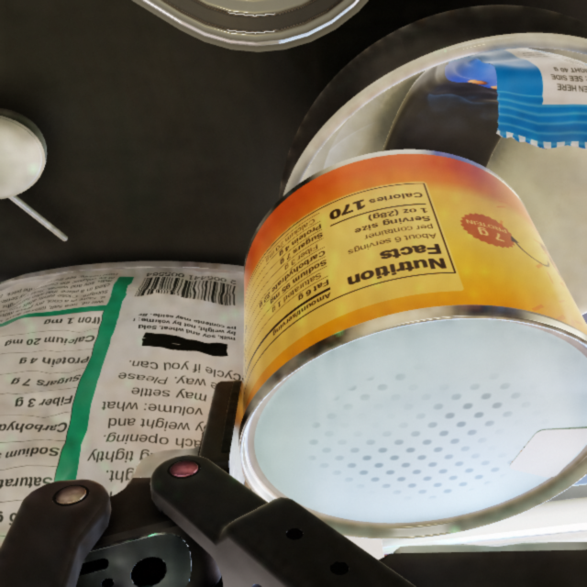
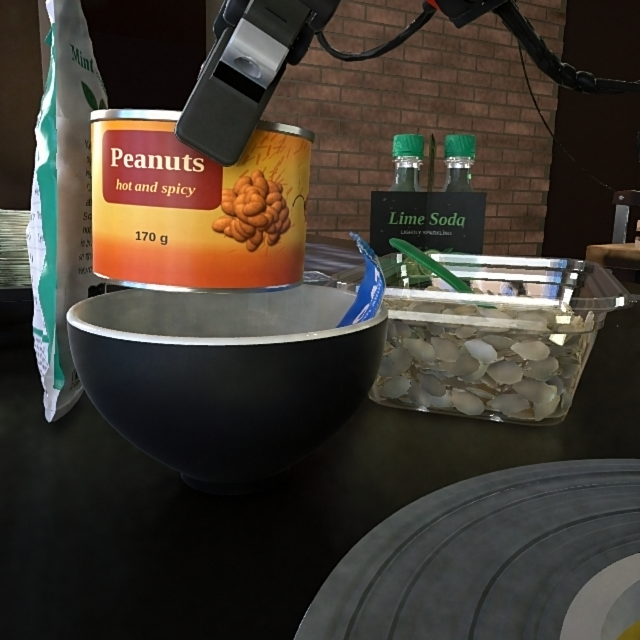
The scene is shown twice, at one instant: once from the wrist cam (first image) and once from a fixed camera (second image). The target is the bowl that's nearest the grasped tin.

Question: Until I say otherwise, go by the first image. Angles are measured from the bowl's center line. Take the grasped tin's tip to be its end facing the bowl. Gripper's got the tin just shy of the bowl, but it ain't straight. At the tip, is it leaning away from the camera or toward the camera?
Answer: Away
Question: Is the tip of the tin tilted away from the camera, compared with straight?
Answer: Yes
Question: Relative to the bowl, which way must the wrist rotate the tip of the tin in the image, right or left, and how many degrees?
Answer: Right, 2 degrees
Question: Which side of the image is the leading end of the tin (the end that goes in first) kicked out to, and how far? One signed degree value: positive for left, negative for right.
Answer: 2°
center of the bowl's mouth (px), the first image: (478, 232)
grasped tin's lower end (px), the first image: (387, 275)
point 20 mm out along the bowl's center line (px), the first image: (496, 281)
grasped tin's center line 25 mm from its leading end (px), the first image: (402, 338)
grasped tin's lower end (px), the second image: (201, 276)
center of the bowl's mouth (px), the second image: (233, 303)
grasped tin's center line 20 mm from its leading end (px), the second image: (202, 227)
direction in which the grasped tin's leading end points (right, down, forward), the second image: [-0.07, 0.98, 0.20]
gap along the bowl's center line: 6.7 mm
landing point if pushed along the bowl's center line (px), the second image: (201, 292)
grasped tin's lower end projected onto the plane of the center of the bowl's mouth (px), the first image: (384, 259)
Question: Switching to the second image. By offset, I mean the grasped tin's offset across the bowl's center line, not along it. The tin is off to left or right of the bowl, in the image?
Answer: Left
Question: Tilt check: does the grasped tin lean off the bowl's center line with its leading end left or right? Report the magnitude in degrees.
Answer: 3 degrees left
